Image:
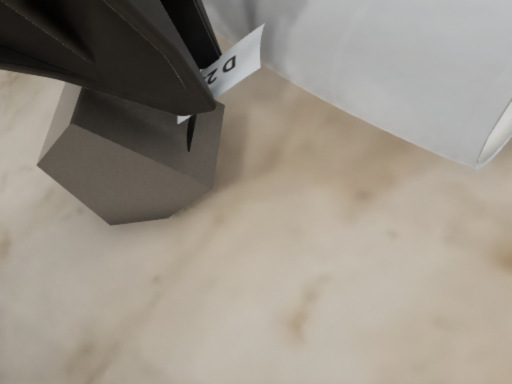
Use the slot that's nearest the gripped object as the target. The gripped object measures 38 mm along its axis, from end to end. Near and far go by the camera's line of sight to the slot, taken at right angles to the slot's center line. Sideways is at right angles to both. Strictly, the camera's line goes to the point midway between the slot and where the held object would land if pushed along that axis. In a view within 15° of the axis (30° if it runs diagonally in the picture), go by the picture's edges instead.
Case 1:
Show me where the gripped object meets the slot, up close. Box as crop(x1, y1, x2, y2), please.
crop(100, 10, 270, 180)
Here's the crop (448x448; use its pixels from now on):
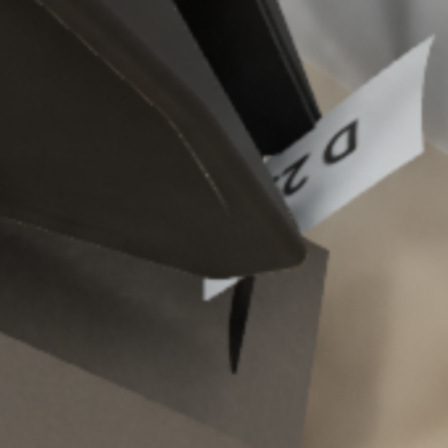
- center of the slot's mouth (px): (240, 307)
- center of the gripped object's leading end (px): (207, 243)
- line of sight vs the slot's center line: 43°
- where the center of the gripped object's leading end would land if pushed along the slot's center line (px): (197, 253)

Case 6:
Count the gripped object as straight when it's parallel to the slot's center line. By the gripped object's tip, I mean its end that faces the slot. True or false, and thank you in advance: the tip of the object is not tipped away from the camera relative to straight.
True

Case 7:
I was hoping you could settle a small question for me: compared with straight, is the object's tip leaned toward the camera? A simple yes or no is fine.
Yes

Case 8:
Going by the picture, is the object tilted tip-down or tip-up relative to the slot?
tip-up

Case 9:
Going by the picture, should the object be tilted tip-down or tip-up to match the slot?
tip-down
